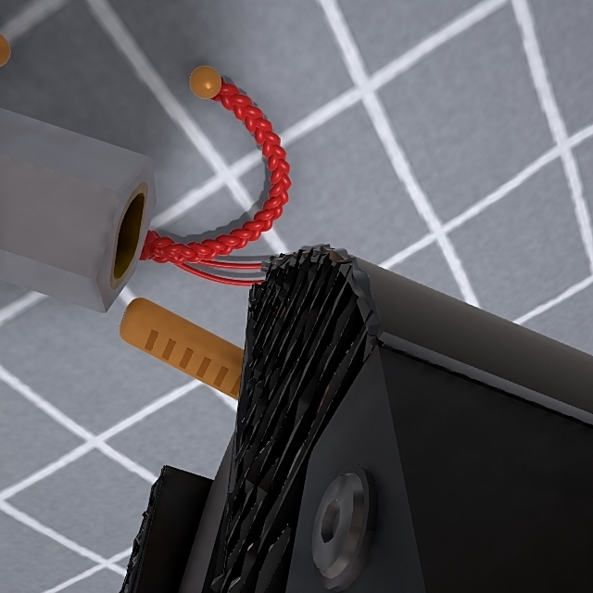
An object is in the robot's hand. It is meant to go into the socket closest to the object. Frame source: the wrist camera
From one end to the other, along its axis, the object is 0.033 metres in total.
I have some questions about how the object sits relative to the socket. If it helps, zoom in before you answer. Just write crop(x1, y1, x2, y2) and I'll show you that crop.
crop(0, 80, 360, 440)
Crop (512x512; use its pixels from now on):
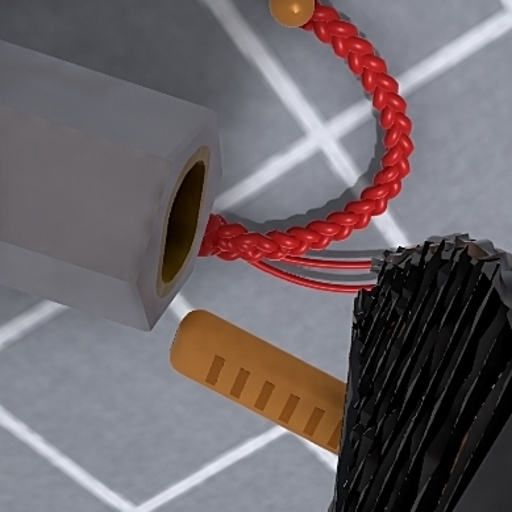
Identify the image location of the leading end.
[177, 333]
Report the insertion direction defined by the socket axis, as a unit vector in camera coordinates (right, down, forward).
[-0.95, -0.31, -0.01]
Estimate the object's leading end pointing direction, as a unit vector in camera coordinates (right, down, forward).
[-0.88, -0.47, -0.04]
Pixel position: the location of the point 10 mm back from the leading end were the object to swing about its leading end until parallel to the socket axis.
[277, 366]
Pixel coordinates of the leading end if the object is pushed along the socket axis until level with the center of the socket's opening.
[155, 326]
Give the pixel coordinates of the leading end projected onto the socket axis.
[205, 230]
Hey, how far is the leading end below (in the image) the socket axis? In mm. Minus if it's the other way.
10
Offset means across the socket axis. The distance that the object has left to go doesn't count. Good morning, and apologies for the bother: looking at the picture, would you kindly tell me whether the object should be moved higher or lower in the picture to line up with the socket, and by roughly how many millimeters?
Higher, by 10 mm
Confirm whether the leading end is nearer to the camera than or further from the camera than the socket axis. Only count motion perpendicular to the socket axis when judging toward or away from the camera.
Further
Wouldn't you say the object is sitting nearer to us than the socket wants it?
No
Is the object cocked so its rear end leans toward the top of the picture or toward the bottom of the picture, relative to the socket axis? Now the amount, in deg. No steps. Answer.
10 degrees down
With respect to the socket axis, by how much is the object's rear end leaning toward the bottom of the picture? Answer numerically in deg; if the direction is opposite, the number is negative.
10
